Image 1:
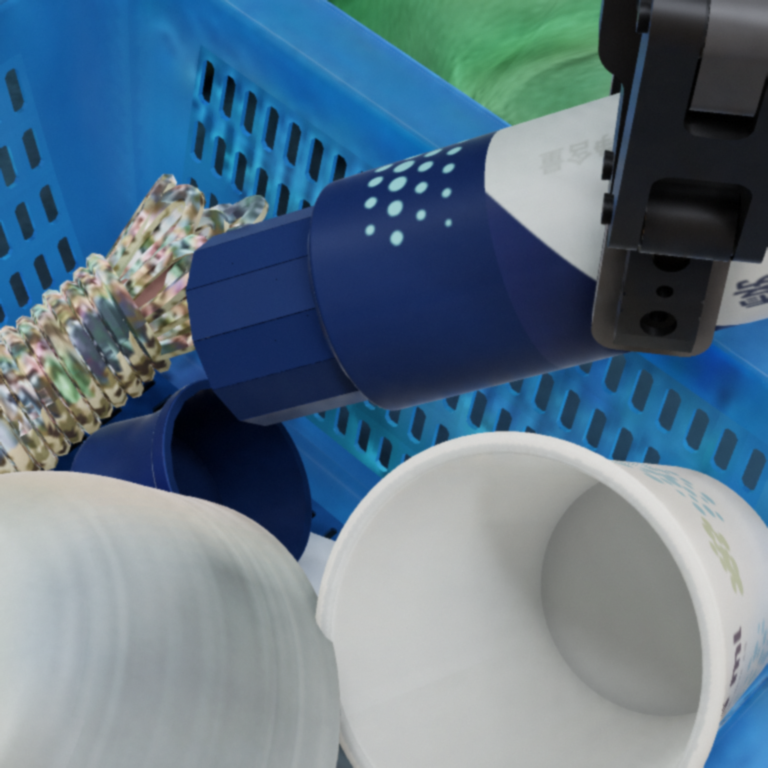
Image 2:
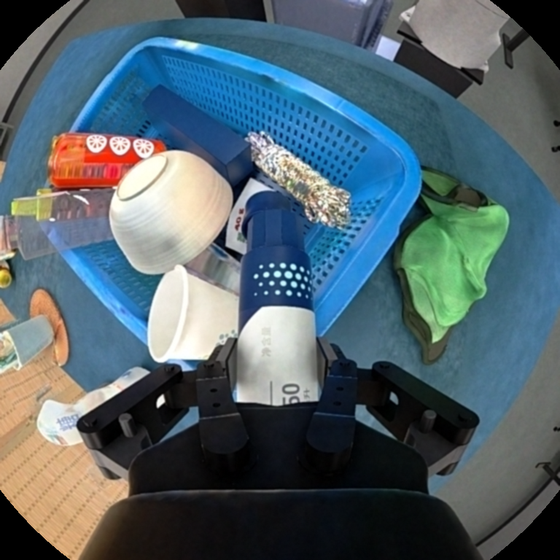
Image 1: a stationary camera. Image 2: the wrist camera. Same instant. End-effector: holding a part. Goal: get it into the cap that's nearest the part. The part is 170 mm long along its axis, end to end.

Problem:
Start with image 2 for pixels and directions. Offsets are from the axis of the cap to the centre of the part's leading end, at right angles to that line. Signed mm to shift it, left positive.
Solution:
7.0 mm
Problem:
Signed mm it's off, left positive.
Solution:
-7.0 mm
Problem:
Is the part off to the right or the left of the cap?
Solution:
It's off to the right.
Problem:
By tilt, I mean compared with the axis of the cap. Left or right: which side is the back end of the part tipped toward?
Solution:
Right
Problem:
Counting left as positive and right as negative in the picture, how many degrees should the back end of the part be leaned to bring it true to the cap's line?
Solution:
2°
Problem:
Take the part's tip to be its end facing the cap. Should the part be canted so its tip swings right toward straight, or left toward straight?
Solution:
Right
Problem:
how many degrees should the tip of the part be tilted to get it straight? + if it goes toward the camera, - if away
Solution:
-13°
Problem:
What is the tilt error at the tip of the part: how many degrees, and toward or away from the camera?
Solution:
13° toward the camera
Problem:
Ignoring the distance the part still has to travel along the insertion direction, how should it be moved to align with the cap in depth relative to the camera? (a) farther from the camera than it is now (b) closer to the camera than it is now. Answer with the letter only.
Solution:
a
